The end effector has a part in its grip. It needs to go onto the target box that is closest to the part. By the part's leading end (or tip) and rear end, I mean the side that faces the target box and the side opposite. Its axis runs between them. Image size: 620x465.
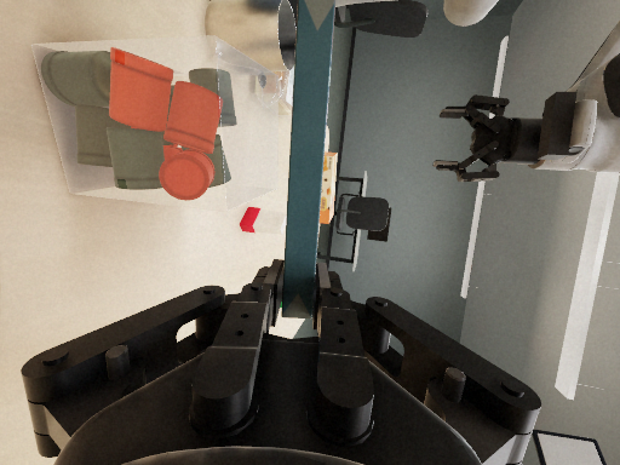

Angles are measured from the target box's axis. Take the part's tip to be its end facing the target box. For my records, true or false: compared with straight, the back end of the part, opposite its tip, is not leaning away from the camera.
False
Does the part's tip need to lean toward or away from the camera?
It needs to lean away from the camera.
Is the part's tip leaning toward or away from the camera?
It's leaning toward the camera.
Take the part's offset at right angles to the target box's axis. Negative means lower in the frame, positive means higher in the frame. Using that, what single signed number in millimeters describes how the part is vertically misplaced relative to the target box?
-22.7 mm
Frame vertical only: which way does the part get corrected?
Toward the top
